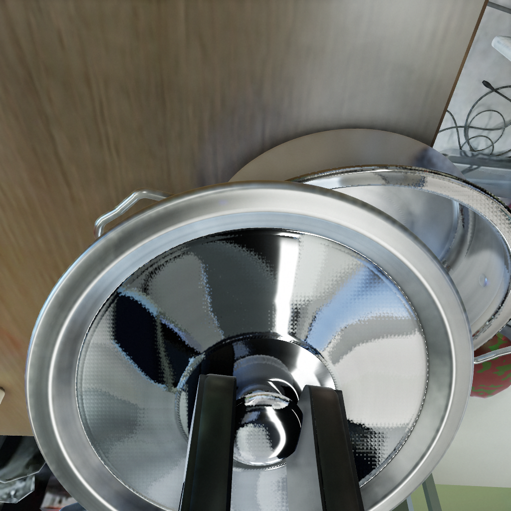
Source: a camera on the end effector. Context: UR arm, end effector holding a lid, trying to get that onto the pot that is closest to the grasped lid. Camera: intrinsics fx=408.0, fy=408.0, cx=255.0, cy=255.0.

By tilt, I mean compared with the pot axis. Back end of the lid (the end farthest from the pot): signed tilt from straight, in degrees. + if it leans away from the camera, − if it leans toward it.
-25°

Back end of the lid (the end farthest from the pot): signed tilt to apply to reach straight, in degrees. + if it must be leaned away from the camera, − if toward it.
25°

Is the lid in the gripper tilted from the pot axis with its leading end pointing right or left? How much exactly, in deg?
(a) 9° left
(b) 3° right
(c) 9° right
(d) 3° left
a

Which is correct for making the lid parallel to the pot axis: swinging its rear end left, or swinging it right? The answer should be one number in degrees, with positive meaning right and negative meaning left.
-9

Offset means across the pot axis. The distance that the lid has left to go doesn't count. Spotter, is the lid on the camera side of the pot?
Yes

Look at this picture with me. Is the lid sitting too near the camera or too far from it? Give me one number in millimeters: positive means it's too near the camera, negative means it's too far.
+11.7 mm

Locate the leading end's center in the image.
(257, 395)

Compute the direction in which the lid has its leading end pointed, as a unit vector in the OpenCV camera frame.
[-0.08, -0.33, 0.94]

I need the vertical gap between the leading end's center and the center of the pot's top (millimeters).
29.8 mm

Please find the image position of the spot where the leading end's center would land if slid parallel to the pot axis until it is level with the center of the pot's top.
(258, 294)
